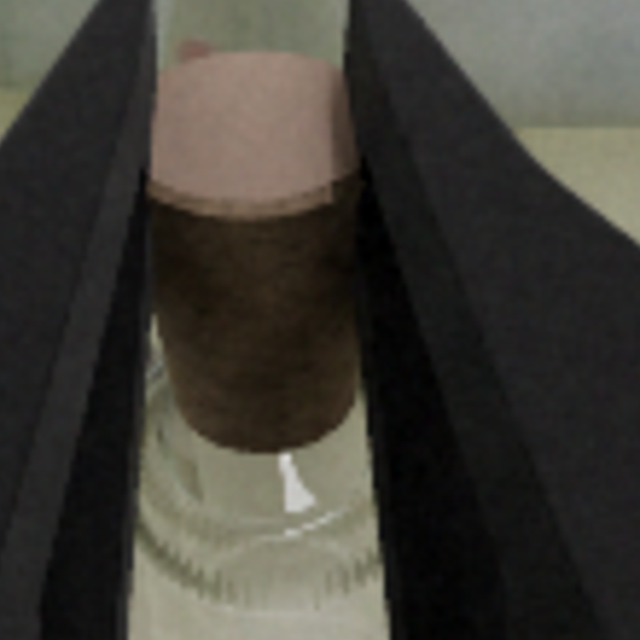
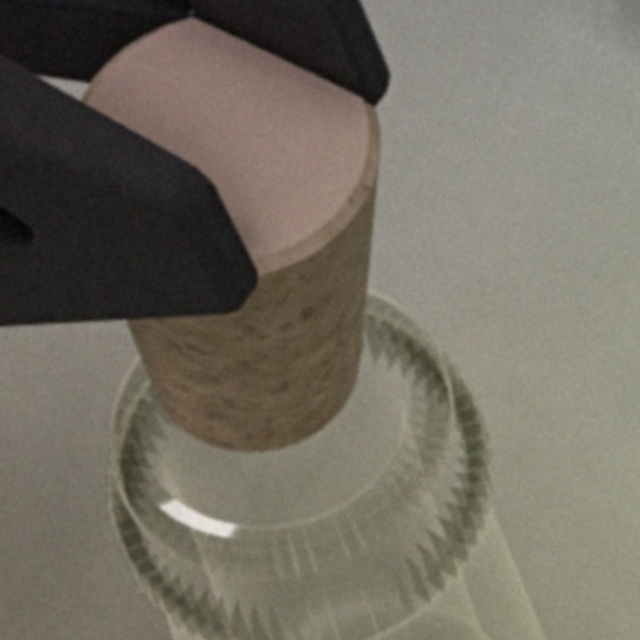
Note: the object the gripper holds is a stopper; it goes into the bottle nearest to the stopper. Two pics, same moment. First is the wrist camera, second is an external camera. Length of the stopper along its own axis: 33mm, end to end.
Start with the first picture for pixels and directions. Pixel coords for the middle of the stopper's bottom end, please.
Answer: x=266, y=394
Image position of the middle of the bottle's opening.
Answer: x=268, y=422
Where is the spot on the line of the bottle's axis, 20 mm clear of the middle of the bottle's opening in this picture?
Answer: x=258, y=306
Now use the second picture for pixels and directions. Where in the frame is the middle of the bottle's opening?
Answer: x=274, y=407
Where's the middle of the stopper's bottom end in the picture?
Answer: x=255, y=365
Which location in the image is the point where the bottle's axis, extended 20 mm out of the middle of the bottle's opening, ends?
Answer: x=223, y=263
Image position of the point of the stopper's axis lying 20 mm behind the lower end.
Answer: x=236, y=234
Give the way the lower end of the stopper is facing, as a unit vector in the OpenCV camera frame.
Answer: [0.04, 0.44, 0.90]
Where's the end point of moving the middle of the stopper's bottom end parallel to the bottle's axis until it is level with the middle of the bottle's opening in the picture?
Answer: x=270, y=406
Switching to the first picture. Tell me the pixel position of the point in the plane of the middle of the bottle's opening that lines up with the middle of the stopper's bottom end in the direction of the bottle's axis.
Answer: x=268, y=425
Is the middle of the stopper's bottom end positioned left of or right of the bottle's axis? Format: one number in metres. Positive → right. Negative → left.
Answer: 0.0000
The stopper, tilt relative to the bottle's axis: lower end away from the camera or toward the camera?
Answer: toward
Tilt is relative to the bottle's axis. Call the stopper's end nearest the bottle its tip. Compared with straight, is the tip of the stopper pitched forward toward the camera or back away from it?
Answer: The tip is pitched forward toward the camera.
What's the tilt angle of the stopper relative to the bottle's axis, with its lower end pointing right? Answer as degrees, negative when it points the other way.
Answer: -1
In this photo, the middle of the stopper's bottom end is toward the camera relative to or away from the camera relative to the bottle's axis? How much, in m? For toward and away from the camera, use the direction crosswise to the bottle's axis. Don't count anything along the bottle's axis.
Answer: toward, 0.0004 m
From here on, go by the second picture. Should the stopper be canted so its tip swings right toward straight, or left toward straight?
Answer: Right
